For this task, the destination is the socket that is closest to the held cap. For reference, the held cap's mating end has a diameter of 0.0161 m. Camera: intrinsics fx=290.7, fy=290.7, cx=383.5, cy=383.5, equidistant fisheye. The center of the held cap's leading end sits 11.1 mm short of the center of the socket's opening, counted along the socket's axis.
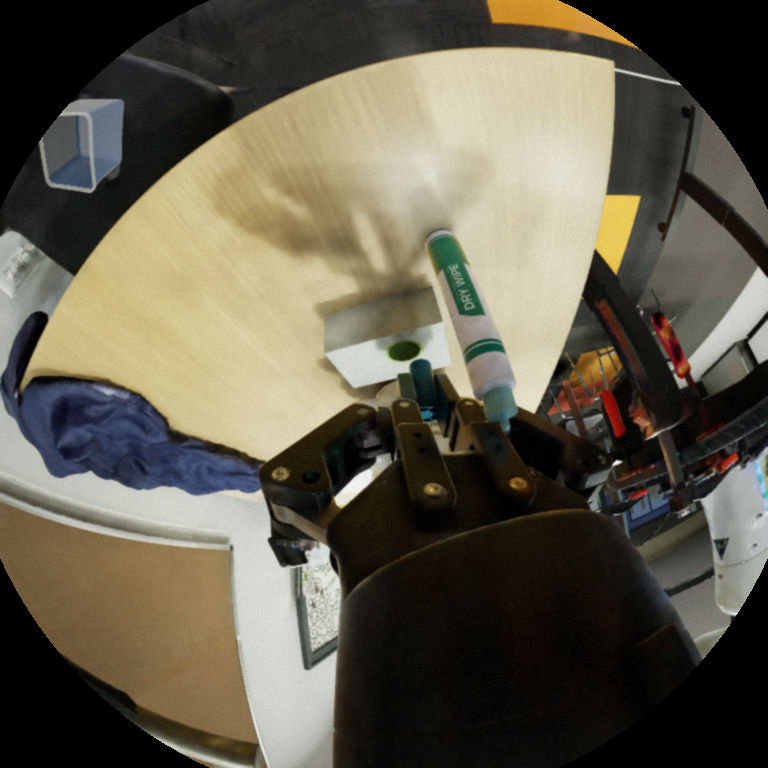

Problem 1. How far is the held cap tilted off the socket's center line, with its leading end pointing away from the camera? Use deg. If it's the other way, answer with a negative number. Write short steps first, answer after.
If it were straight, the held cap would be seen about 58° from end-on
It's seen about 51° from end-on
Its back end leans 58 - 51 = 7° closer to the camera, so its leading end points farther from the camera
Answer: 7
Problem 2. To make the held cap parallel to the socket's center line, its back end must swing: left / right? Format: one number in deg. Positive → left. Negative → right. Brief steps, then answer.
Leading end at (420, 365)
30 mm back along its center line: (423, 407)
If it were straight, that would be at (428, 409)
The difference has a component of 4.3 px left
At about 1.76 px/mm, that's 4.3 / 1.76 = 2.4 mm
Its back end leans asin(2.4 / 30) = 5° that way, so its leading end points right
Answer: -5
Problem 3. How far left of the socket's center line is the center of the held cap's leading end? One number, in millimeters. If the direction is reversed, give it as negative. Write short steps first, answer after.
Leading end at (420, 365), socket at (404, 351)
Gap along the axis ≈ 11.1 mm
Pushed straight in, it lands at (417, 351)
Its miss has a component of 13.1 px right
Scale that way ≈ 1.56 px/mm
Offset = 13.1 / 1.56 = 8.4 mm
Answer: -8.4
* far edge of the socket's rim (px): (406, 360)
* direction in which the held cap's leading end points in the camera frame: [0.01, -0.81, 0.58]
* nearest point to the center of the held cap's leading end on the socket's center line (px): (406, 366)
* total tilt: 8 deg
